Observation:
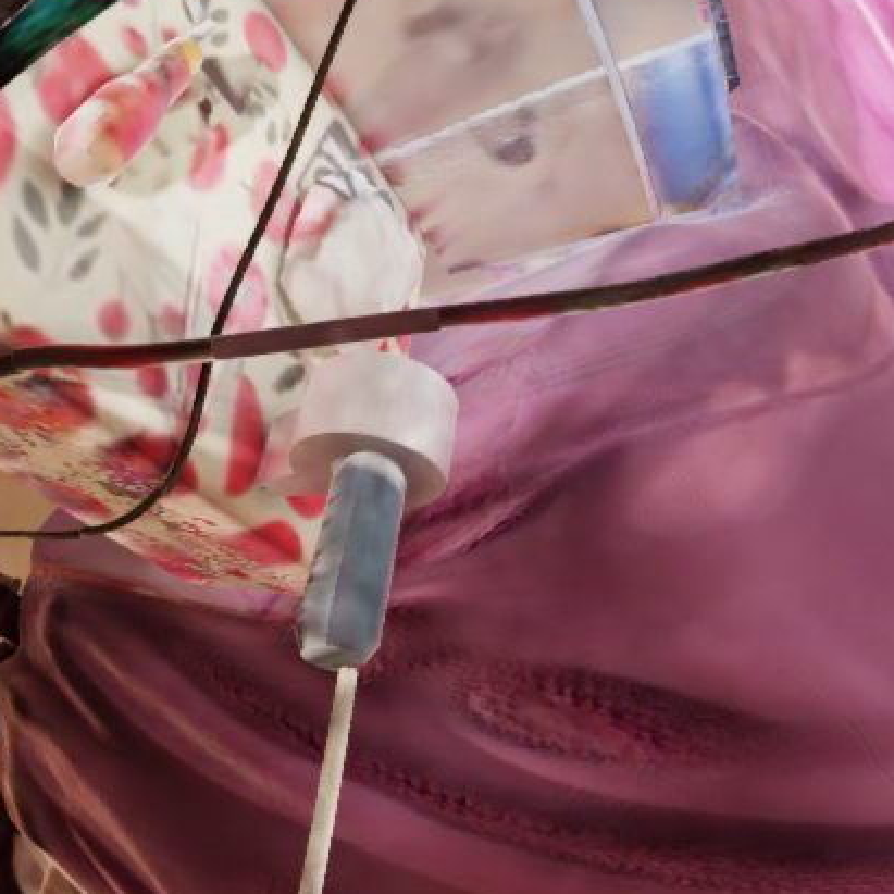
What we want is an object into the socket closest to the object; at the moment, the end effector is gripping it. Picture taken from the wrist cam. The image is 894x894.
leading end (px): (372, 468)
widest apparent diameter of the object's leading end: 60 px
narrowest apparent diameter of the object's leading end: 38 px
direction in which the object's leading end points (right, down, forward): [0.19, -0.68, 0.71]
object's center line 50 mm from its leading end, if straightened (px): (335, 626)
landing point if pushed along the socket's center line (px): (373, 460)
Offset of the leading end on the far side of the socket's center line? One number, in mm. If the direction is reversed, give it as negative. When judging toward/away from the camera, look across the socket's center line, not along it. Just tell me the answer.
-10.7
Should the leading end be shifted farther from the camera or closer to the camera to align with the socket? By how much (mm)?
farther, 10.7 mm
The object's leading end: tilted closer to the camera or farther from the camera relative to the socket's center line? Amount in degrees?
farther, 12°
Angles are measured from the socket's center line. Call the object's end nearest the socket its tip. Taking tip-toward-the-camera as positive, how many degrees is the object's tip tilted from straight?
-12 degrees
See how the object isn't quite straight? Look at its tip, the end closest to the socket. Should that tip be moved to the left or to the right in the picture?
Right
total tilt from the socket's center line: 12°
